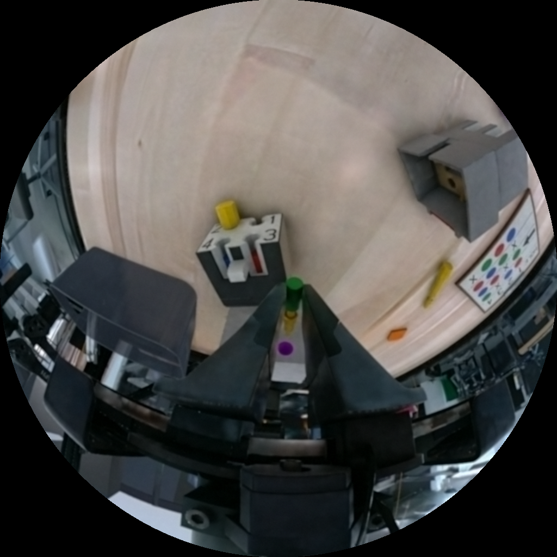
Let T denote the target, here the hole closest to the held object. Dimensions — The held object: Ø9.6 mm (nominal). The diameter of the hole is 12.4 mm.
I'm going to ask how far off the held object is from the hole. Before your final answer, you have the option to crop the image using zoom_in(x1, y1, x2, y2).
zoom_in(240, 280, 340, 380)
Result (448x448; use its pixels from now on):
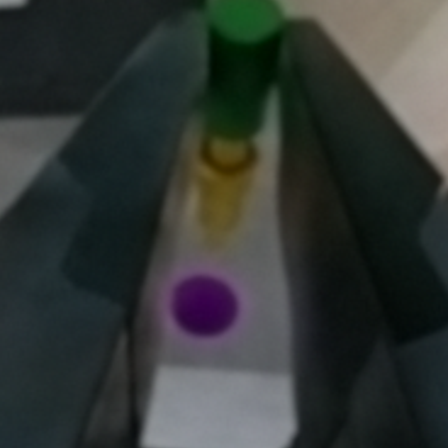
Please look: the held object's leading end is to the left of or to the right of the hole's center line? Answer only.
left
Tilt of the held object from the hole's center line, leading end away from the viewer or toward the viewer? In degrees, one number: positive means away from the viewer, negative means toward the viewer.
-0.1
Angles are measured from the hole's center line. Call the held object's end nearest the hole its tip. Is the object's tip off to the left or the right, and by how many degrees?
The right, 3.6°
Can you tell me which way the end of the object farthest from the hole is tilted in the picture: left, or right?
Left
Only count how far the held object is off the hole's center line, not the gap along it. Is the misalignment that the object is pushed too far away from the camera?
No
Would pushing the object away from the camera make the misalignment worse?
No
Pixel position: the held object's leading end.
(214, 250)
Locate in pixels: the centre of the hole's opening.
(204, 305)
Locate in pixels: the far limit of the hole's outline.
(211, 278)
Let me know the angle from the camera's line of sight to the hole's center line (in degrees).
26.0
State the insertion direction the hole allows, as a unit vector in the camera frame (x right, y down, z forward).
[-0.09, 0.71, 0.69]
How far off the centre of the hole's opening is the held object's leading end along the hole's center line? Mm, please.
25.8 mm
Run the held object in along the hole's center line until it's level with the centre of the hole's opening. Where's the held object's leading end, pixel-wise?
(196, 313)
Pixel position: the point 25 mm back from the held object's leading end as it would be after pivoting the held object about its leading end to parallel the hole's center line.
(236, 167)
